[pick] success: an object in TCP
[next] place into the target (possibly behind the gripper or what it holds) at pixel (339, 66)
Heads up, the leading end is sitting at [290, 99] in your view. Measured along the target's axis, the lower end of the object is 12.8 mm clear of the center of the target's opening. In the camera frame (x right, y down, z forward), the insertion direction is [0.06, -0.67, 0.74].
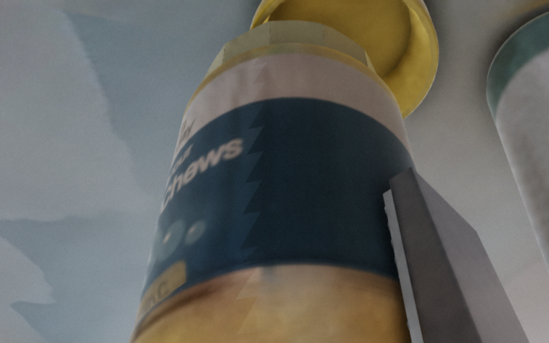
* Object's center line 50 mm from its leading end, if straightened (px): [282, 219]
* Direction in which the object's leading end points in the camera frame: [0.01, -0.66, 0.75]
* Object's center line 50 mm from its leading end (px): [293, 217]
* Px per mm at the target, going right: 3.2
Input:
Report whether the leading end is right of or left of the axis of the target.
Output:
Left
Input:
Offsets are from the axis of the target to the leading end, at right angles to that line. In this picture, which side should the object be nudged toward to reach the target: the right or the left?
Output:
It should be nudged toward the right.
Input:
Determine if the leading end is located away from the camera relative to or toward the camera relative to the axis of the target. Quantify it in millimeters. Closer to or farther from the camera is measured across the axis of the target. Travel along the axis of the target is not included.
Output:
Away, 4 mm
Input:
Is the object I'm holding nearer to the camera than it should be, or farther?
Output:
It's farther than it should be.
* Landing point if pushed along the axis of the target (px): [292, 76]
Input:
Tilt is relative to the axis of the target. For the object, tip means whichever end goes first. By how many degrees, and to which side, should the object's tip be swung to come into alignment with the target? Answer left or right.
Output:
3 degrees, right
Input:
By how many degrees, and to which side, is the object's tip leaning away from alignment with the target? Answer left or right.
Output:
3 degrees, left
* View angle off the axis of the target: 32°
